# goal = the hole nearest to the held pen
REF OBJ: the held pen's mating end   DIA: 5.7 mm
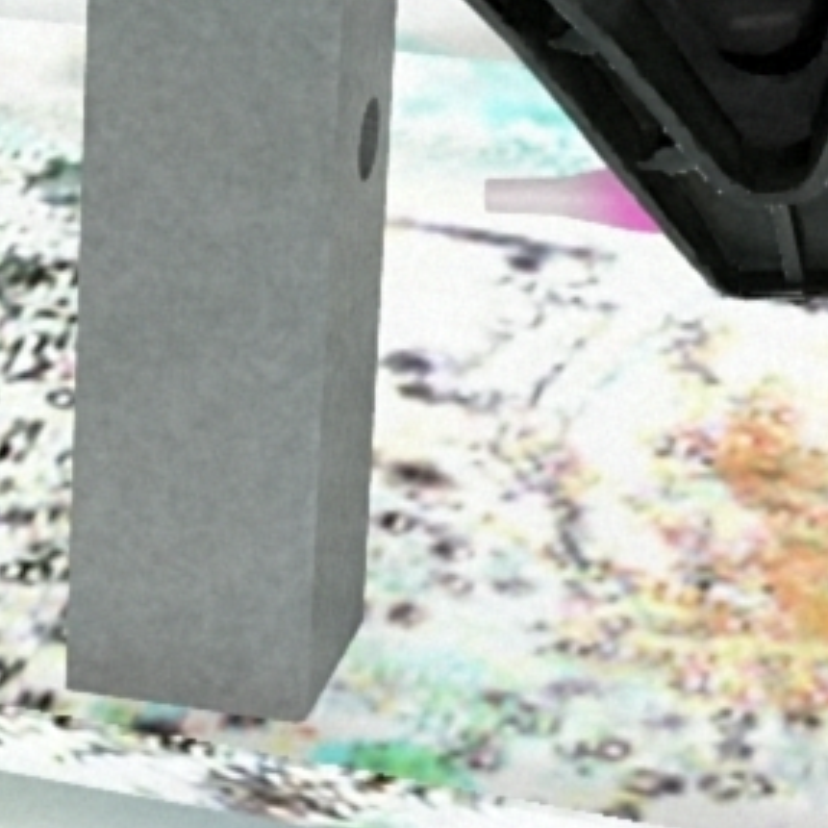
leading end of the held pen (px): [487, 195]
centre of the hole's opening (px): [369, 139]
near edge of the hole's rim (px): [359, 137]
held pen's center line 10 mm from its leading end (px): [607, 196]
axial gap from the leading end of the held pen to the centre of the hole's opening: 9.7 mm
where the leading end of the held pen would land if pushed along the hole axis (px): [370, 180]
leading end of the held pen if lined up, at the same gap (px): [486, 154]

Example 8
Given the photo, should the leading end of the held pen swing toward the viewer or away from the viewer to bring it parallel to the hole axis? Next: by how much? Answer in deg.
2° toward

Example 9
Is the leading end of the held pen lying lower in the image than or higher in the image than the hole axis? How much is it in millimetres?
3.3 mm lower

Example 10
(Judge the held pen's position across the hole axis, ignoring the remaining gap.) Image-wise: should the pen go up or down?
Up

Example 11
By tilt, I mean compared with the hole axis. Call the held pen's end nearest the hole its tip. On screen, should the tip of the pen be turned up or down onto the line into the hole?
up

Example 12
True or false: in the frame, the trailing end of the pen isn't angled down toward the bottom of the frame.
True

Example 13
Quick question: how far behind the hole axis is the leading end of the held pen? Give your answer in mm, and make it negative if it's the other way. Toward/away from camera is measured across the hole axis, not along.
+2.8
